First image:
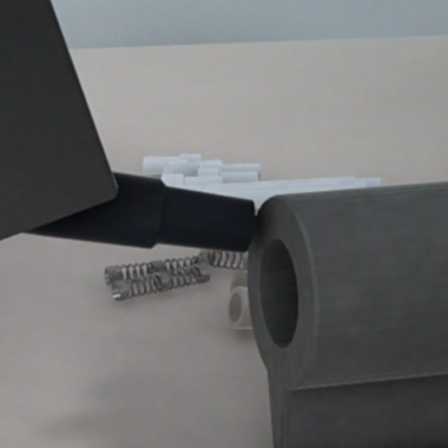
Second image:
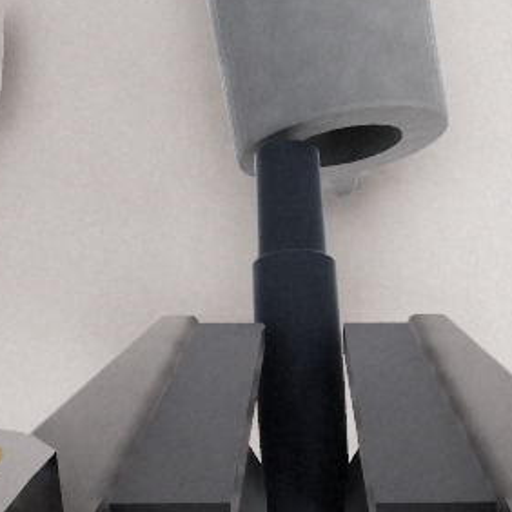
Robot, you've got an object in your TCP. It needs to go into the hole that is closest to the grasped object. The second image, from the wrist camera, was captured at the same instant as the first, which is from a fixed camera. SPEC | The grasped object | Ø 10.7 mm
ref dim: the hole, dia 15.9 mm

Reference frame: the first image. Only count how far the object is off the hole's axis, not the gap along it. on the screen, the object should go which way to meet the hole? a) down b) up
a
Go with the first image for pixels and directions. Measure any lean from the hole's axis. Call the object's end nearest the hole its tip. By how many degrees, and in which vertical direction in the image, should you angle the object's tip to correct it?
12° up
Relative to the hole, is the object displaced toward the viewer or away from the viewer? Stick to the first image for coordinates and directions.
Away from the viewer
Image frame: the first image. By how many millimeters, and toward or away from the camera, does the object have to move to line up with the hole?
5 mm toward the camera.
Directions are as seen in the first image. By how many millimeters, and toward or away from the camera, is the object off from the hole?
5 mm away from the camera.
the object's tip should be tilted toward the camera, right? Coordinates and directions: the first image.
no
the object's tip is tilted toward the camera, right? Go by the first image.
yes
